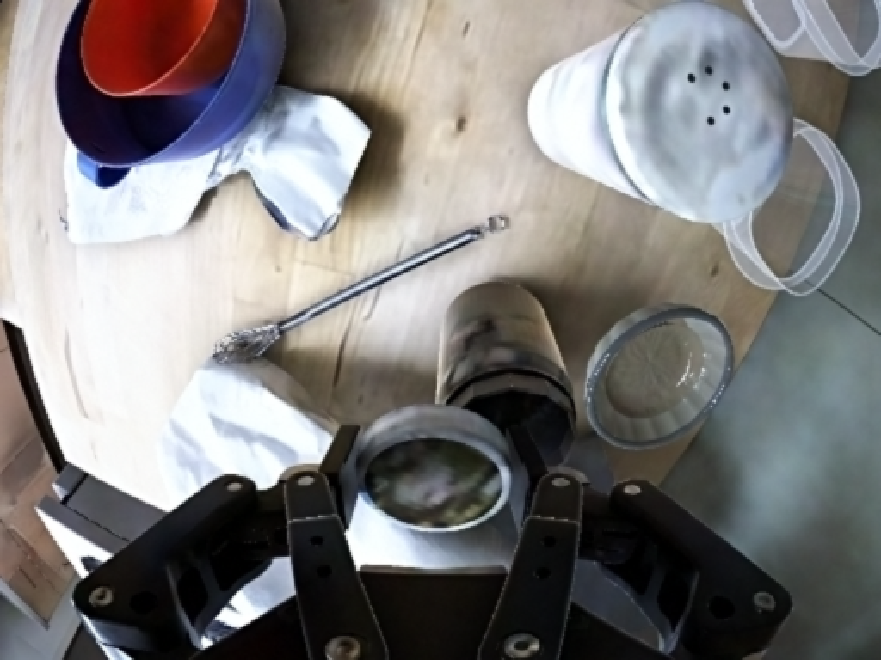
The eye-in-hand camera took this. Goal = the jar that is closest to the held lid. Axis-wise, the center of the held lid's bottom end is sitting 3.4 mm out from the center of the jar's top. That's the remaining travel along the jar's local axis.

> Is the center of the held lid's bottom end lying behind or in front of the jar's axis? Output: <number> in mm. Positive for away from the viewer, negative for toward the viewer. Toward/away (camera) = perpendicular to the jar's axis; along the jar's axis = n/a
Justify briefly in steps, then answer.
Leading end at (434, 463), jar at (510, 443)
Gap along the axis ≈ 3.4 mm
Pushed straight on, it lands at (434, 456)
Its miss has a component of 10.7 px away from the viewer
Scale that way ≈ 2.02 px/mm
Offset = 10.7 / 2.02 = 5.3 mm
So: 5.3

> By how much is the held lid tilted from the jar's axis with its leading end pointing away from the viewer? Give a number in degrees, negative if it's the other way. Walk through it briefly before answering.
If it were straight, the held lid would be seen about 46° from end-on
It's seen about 46° from end-on
Its rear end leans 46 - 46 = 0°
So: 0

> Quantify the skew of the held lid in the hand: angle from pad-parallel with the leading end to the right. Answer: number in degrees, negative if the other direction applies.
1
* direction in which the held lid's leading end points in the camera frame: [0.02, -0.47, 0.88]
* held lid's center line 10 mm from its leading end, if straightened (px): (432, 483)
